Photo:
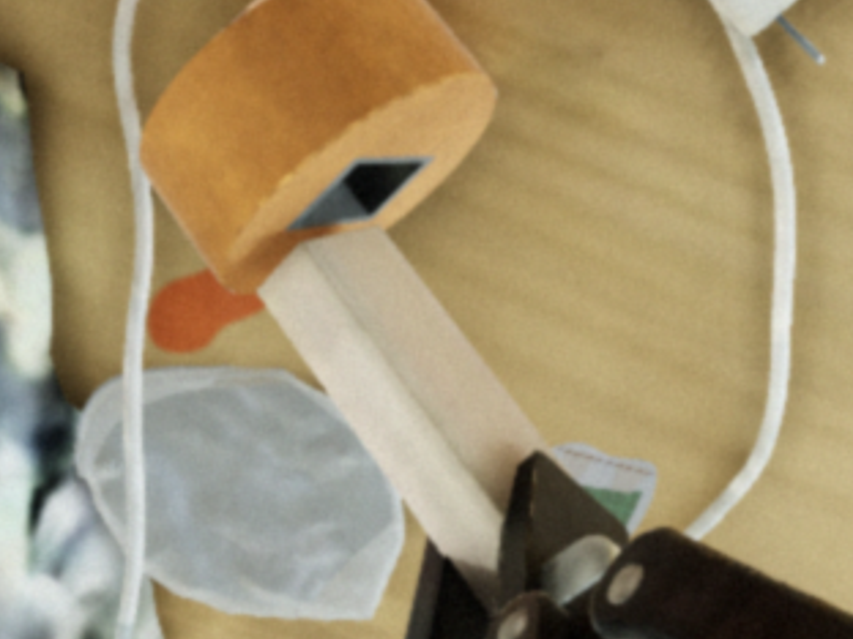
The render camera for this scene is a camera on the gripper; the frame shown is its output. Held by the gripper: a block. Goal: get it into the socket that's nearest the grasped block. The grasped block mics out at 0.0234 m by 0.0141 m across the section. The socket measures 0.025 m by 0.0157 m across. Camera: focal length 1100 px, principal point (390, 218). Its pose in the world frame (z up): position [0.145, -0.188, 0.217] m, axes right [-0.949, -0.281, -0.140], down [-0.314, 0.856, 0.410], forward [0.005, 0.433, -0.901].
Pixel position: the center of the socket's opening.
(364, 191)

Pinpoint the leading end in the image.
(318, 255)

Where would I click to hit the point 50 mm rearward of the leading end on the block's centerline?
(492, 491)

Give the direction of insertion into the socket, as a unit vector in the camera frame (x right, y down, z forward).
[-0.58, -0.77, 0.27]

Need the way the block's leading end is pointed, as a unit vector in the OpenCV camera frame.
[-0.59, -0.76, 0.27]

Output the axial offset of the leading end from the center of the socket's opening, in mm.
4.8 mm

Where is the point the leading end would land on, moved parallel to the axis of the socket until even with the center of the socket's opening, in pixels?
(303, 234)

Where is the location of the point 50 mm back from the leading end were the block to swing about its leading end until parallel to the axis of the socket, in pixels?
(491, 492)

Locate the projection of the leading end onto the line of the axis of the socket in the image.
(379, 212)

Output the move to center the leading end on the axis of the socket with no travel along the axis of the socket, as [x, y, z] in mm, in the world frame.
[-7.8, -8.9, -5.9]

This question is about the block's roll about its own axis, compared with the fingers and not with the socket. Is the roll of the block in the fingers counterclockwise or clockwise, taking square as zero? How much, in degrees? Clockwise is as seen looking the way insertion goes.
counterclockwise, 8°

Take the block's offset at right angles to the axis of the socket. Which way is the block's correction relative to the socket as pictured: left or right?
Right

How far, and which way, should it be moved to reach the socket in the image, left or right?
13.2 mm right

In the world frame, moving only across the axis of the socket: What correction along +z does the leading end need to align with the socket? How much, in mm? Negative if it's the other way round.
-5.9

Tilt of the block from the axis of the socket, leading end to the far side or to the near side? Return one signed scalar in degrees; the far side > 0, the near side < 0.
0

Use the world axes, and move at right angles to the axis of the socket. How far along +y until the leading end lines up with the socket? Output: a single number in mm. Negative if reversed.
-8.9

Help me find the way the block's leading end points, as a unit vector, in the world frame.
[0.80, -0.37, -0.48]

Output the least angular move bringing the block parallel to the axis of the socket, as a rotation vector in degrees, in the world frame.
[0, 0, 0]
